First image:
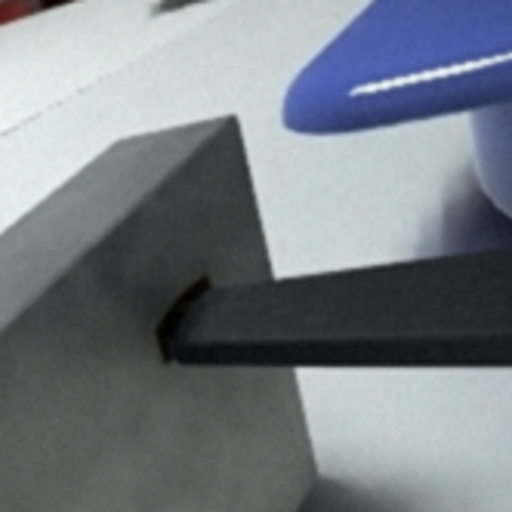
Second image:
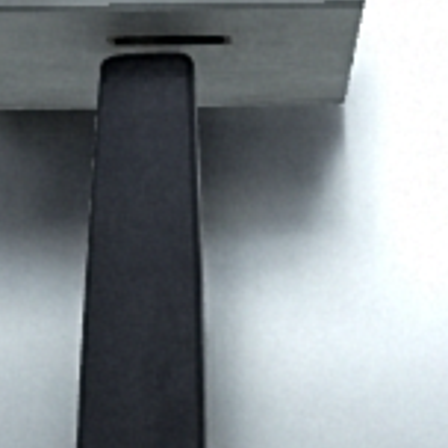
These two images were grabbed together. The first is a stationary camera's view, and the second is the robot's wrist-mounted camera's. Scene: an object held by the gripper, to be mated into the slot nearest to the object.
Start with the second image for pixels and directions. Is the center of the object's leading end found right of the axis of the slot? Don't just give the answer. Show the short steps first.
Leading end at (147, 53), slot at (169, 40)
Gap along the axis ≈ 1.4 mm
Pushed straight in, it lands at (147, 40)
Its miss has a component of 21.5 px left
Scale that way ≈ 9.63 px/mm
Offset = 21.5 / 9.63 = 2.2 mm
Final answer: no

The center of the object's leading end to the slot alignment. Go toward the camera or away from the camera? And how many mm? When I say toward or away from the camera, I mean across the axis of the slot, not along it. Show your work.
The second image: leading end at (147, 53), slot at (169, 40)
The first image: leading end at (185, 326), slot at (185, 317)
Let g be the gap along the axis, d the offset away from the second image's camera, and s the offset to the right in the second image
s ≈ -2.2 mm
In the second image it looks 1.3 mm out along the axis: 0.98 g + 0.21 d = 1.3
In the first image it looks 1.0 mm across the axis (down is positive): 0.89 d - 0.46 s = 1.0
Solving: g = 1.3 mm, d = 0.0 mm
Final answer: 0.0 mm

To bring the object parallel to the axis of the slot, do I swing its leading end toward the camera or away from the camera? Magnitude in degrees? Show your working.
If it were straight, the object would be seen about 78° from end-on
It's seen about 74° from end-on
Its tail end leans 78 - 74 = 4° toward the camera, so its leading end points away from the camera
Final answer: toward, 4 deg

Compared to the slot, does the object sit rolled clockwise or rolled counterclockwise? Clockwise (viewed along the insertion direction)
counterclockwise

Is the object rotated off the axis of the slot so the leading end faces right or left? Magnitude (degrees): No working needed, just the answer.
0 deg

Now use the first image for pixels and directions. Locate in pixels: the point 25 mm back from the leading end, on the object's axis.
(427, 307)

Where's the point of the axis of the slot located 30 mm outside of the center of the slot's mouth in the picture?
(484, 314)

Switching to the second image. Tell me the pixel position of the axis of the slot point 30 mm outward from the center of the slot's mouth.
(167, 339)

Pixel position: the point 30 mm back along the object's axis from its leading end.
(142, 352)

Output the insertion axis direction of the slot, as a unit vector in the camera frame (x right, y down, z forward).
[-0.02, -0.96, 0.28]

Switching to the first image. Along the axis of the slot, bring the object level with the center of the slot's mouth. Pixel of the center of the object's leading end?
(175, 326)
